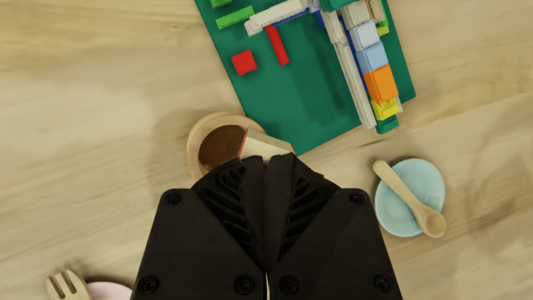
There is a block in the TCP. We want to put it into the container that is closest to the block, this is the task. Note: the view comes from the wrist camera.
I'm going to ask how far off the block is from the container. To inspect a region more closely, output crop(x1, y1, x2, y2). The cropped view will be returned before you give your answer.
crop(150, 60, 320, 230)
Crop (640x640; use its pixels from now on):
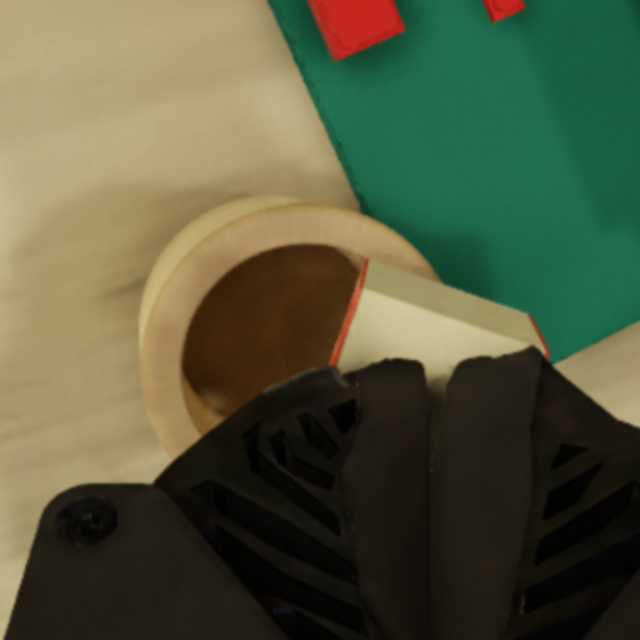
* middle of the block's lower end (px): (421,363)
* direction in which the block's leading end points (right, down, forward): [-0.02, -0.21, 0.98]
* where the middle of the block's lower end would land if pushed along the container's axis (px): (405,352)
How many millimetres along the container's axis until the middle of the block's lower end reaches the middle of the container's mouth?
Can't tell exactly from nearly end-on: roughly 4 to 27 mm. A side view would help.
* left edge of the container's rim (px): (181,372)
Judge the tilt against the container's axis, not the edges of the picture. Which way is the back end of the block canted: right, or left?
It's canted left.
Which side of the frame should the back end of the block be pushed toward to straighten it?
Right
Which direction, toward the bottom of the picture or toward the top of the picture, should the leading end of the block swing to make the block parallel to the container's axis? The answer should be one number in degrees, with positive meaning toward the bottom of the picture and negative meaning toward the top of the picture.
+3.9
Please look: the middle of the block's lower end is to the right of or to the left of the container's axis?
right
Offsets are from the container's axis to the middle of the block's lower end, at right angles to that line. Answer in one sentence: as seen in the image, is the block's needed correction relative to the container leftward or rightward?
Its needed correction is leftward.
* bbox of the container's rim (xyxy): [182, 243, 426, 484]
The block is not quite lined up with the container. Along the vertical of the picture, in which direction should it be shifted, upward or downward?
Downward
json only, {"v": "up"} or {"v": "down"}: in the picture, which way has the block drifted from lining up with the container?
{"v": "up"}
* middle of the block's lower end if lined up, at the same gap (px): (318,379)
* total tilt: 13.4°
